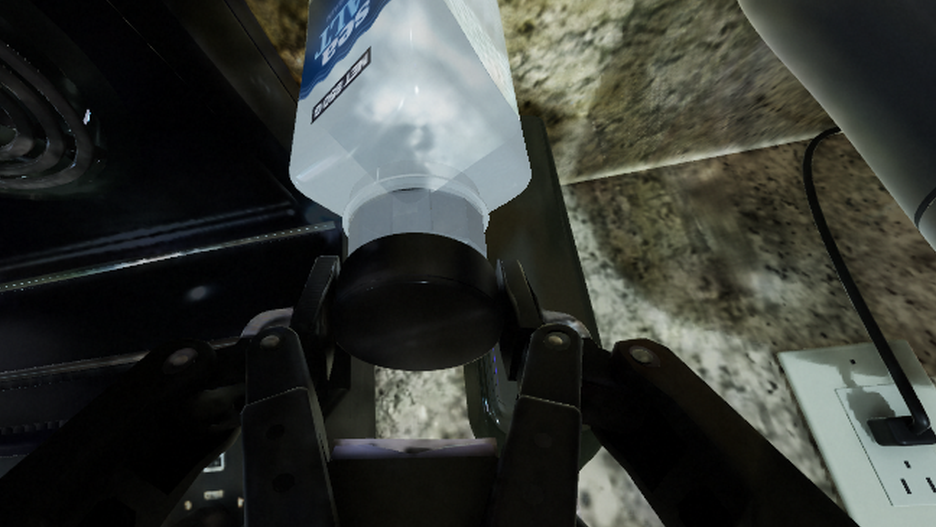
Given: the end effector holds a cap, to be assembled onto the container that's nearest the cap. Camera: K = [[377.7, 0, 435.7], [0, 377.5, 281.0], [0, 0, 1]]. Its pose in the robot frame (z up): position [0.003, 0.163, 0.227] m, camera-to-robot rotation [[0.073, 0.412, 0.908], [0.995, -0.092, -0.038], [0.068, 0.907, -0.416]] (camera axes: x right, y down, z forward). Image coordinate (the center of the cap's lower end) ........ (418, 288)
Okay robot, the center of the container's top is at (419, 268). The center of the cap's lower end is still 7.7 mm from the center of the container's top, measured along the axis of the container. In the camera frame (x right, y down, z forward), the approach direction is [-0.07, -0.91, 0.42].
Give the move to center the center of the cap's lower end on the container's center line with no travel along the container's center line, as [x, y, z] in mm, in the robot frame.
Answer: [-0.1, 0.5, 0.0]
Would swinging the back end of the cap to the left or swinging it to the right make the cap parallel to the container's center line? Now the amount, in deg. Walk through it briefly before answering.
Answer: Leading end at (418, 288)
10 mm back along its center line: (418, 312)
If it were straight, that would be at (420, 315)
The difference has a component of 1.7 px to the left
At about 2.98 px/mm, that's 1.7 / 2.98 = 0.6 mm
Its back end leans asin(0.6 / 10) = 3° that way, so its leading end points to the right
=> 3° right
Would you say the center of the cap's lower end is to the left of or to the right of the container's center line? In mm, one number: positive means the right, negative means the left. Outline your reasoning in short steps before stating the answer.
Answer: Leading end at (418, 288), container at (419, 268)
Gap along the axis ≈ 7.7 mm
Pushed straight on, it lands at (417, 268)
Its miss has a component of 1.3 px to the left
Scale that way ≈ 2.8 px/mm
Offset = 1.3 / 2.8 = 0.5 mm
=> -0.5
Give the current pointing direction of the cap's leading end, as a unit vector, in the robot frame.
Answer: [0.24, 0.04, -0.97]
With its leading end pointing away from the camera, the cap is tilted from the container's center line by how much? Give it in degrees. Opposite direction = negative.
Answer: 13
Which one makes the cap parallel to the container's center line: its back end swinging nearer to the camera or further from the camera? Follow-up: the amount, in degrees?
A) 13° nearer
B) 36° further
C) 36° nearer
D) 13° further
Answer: D
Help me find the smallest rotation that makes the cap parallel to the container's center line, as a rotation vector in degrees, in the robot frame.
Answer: [-2, 14, 0]
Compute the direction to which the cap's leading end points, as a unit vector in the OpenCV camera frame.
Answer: [-0.01, -0.79, 0.62]
